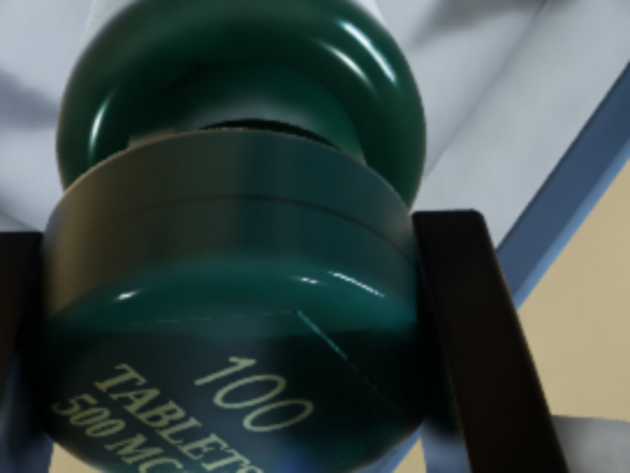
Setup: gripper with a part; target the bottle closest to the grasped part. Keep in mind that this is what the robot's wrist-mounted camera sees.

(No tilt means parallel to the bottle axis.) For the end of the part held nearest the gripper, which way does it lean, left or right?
left
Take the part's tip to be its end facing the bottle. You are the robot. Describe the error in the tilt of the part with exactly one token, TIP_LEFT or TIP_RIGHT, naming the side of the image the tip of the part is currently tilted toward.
TIP_RIGHT
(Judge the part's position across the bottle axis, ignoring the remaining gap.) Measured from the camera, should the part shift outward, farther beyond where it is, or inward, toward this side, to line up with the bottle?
Outward
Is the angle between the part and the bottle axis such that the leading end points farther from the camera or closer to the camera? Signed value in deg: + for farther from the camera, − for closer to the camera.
-23
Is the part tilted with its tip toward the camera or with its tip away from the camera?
It's tilted 23° with its tip toward the camera.
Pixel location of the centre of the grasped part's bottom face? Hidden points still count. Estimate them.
(229, 253)
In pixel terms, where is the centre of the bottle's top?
(249, 244)
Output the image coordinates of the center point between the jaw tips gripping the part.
(230, 297)
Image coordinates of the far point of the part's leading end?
(239, 358)
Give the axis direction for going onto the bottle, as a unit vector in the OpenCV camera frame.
[-0.01, -0.29, 0.96]
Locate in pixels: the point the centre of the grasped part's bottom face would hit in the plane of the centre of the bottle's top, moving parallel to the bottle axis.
(227, 214)
